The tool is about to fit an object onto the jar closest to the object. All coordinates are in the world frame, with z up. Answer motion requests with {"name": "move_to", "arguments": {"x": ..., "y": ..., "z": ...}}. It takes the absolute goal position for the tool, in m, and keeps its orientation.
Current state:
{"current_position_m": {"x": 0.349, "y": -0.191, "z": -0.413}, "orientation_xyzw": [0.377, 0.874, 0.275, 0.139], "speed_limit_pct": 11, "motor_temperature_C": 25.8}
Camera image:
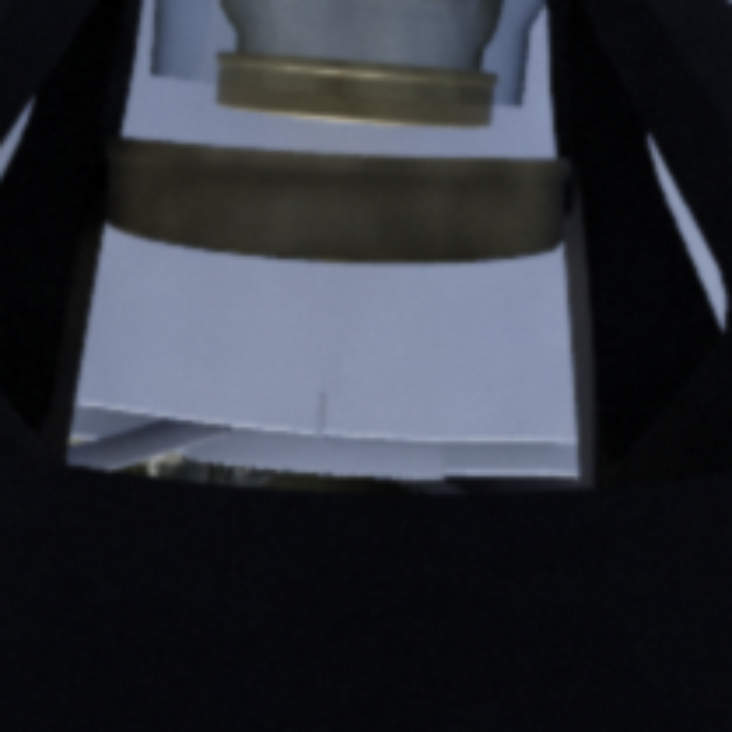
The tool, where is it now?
{"x": 0.349, "y": -0.191, "z": -0.413}
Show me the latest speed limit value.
11%
